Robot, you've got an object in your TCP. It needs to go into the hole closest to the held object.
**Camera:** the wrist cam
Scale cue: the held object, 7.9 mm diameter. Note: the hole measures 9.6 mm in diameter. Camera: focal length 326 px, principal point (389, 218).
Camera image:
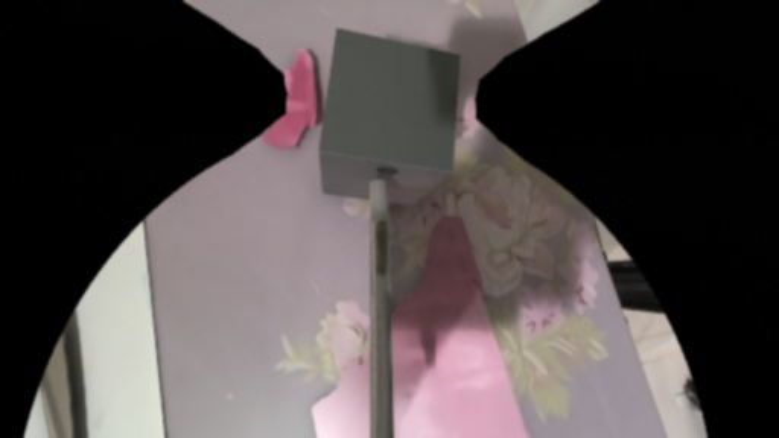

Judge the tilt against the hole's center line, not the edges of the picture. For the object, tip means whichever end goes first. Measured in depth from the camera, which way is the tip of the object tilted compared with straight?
Away from the camera
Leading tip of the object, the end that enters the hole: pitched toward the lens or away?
Away
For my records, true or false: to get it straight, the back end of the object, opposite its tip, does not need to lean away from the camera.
False
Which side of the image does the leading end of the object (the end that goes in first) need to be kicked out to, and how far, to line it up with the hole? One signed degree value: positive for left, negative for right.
-6°
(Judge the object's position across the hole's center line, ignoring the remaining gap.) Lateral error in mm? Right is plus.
-3 mm
